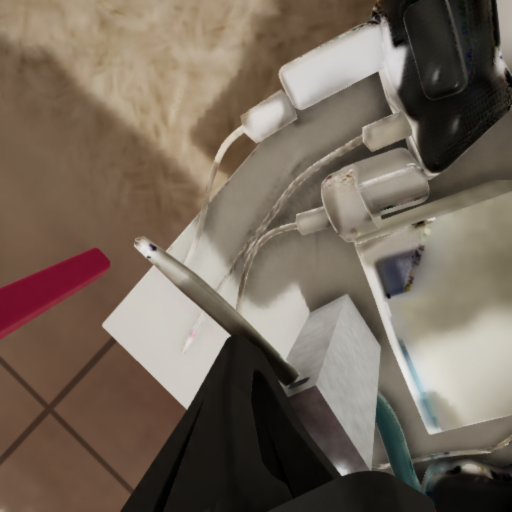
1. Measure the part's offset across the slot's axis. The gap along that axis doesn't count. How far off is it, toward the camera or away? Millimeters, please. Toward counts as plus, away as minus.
-4.2 mm

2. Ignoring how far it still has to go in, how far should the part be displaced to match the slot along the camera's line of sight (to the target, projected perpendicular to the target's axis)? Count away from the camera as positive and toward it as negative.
-4.2 mm

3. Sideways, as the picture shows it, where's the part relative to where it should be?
Too far left

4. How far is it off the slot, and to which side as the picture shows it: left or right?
1.0 mm to the left

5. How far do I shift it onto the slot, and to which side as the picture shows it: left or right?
1.0 mm to the right

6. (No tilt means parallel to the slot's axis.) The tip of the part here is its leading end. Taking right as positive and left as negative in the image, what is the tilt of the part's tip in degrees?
15°
